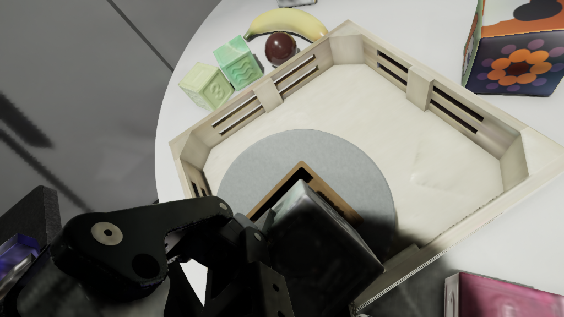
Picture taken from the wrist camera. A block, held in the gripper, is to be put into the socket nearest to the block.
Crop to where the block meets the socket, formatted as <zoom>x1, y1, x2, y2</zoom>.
<zoom>220, 90, 430, 300</zoom>
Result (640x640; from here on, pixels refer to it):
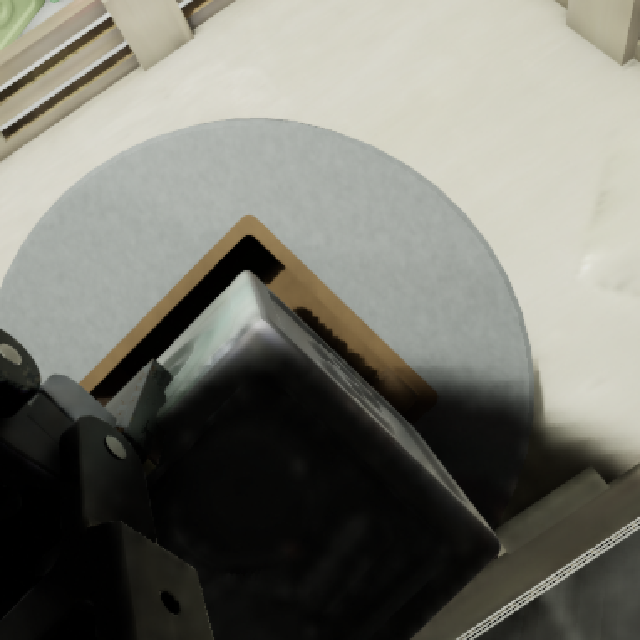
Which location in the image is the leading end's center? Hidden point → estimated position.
[247, 433]
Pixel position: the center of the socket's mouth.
[249, 396]
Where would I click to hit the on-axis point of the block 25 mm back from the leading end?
[254, 479]
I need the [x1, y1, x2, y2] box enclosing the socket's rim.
[85, 231, 420, 553]
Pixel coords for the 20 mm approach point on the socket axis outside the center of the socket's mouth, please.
[248, 431]
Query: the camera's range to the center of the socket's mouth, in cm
19.0 cm
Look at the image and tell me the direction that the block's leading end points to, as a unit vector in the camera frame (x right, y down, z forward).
[0.03, -0.06, 1.00]
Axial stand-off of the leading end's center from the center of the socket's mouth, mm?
10.2 mm
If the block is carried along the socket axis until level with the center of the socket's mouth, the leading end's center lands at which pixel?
[248, 416]
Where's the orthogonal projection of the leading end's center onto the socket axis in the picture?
[248, 413]
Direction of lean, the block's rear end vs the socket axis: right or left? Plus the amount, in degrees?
4° right
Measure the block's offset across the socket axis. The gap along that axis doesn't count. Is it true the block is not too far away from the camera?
No
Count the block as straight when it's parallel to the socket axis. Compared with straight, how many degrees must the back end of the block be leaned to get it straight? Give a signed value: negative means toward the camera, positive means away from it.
+4°
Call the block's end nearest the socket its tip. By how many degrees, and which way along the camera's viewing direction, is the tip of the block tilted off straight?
4° away from the camera
